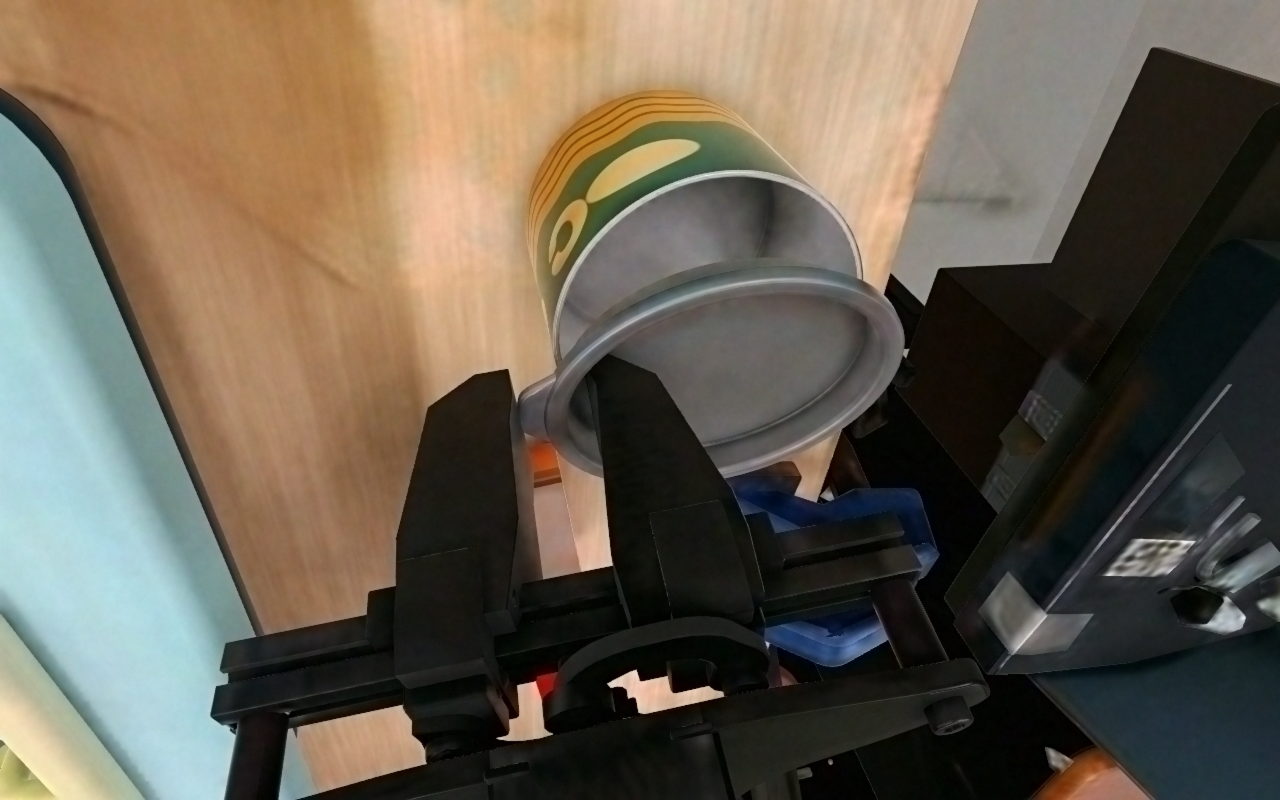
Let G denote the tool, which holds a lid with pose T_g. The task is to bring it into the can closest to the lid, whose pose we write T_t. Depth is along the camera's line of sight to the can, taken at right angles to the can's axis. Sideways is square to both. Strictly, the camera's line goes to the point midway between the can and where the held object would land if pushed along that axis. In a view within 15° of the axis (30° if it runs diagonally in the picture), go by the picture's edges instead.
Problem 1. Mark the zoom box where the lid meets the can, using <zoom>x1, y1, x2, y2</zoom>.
<zoom>410, 50, 950, 590</zoom>
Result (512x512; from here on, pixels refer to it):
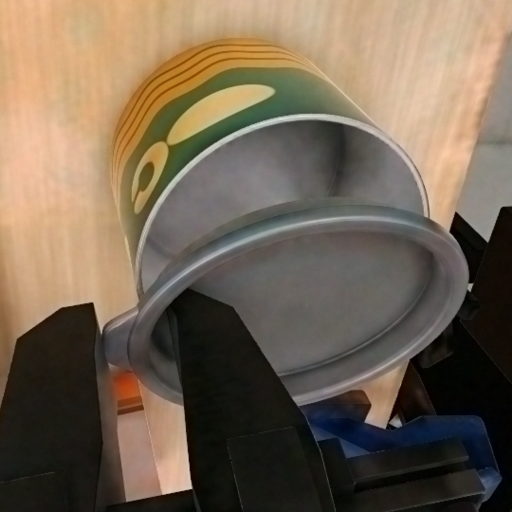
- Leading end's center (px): [288, 297]
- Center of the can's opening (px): [286, 262]
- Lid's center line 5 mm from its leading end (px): [294, 318]
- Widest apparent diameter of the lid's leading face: 295 px
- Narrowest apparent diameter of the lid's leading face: 161 px
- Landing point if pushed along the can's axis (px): [274, 271]
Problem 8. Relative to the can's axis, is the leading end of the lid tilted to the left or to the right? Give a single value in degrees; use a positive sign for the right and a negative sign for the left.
10
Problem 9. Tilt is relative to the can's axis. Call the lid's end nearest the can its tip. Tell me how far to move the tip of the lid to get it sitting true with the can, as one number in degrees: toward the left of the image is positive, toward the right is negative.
10°
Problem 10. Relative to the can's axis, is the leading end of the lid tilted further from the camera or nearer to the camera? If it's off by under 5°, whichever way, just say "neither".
Nearer
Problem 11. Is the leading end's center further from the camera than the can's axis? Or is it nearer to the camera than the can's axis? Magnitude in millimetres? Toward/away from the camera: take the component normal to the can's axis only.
0.4 mm further
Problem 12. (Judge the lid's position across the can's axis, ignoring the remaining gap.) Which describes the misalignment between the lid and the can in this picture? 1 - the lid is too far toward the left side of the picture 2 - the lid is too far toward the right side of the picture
1
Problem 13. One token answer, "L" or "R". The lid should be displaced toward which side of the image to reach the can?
R
